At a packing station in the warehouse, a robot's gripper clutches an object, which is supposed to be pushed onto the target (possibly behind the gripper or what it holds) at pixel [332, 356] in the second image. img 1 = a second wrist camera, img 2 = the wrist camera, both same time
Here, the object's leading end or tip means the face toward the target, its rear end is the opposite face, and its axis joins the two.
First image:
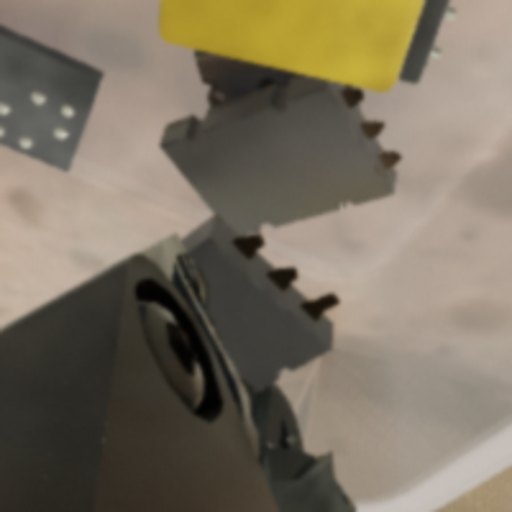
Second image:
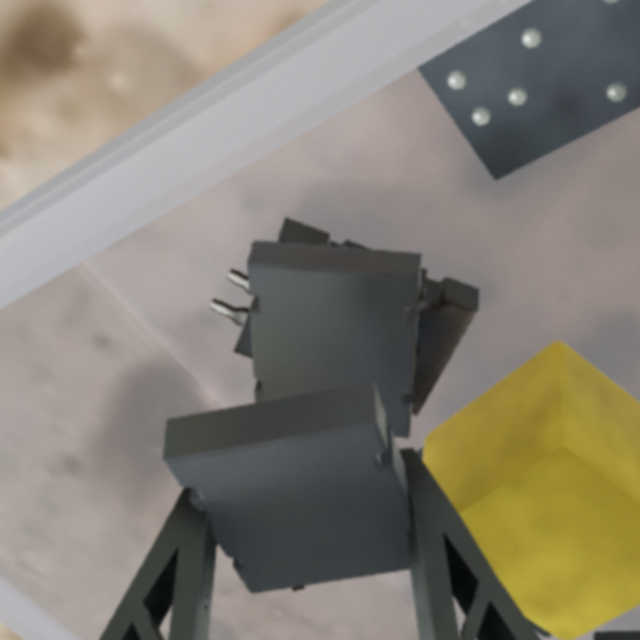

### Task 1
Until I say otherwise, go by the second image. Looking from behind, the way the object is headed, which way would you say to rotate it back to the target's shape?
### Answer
Clockwise.

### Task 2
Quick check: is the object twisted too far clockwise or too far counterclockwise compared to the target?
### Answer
counterclockwise

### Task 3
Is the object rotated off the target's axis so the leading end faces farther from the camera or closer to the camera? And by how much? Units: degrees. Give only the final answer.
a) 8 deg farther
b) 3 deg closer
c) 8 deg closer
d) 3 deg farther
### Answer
c

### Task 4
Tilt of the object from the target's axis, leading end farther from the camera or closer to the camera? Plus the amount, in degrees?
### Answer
8 deg closer

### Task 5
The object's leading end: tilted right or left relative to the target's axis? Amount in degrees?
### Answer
10 deg left

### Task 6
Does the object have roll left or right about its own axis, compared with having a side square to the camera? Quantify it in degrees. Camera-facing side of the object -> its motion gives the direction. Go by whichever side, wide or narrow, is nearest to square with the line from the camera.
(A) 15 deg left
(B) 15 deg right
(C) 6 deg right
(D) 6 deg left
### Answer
A

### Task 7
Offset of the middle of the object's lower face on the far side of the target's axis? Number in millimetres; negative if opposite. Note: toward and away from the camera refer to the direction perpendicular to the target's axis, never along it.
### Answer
-5.5
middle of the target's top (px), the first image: (275, 172)
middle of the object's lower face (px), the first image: (198, 321)
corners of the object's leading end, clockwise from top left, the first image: (70, 320), (216, 211), (334, 322), (183, 411)
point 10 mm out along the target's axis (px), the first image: (261, 226)
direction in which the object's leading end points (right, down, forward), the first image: [0.13, -0.62, 0.77]
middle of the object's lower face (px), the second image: (306, 475)
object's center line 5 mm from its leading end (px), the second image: (307, 519)
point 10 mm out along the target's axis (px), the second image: (320, 414)
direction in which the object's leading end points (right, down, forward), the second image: [-0.04, -0.73, 0.68]
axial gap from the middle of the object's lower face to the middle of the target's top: 24.5 mm
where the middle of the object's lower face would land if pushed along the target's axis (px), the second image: (338, 321)
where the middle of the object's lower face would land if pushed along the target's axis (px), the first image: (238, 179)

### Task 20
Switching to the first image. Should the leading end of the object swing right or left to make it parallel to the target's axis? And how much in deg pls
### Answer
1 deg right

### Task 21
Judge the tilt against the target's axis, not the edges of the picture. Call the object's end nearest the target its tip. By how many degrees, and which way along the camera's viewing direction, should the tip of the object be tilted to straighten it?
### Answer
13° toward the camera
